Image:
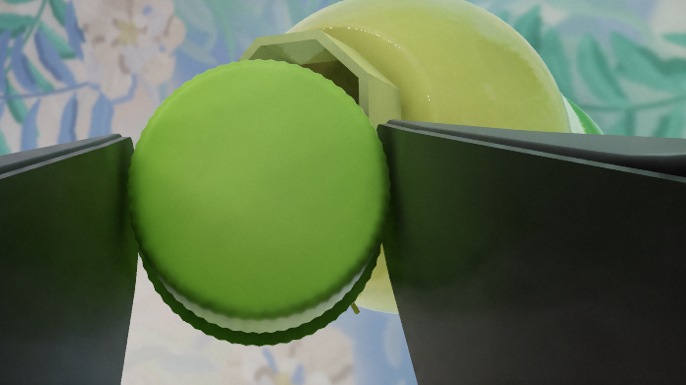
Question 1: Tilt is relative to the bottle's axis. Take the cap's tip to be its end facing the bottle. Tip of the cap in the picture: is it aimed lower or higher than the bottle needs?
lower
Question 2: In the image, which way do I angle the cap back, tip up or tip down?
Tip up
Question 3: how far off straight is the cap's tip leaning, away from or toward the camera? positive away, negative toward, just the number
+24°
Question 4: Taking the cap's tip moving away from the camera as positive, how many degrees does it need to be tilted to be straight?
-24°
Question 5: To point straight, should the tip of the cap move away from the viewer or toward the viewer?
toward
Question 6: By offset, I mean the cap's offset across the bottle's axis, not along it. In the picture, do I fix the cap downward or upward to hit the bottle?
Fix it upward in the picture.
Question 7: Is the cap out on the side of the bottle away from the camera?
No
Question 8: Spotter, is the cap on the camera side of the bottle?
Yes
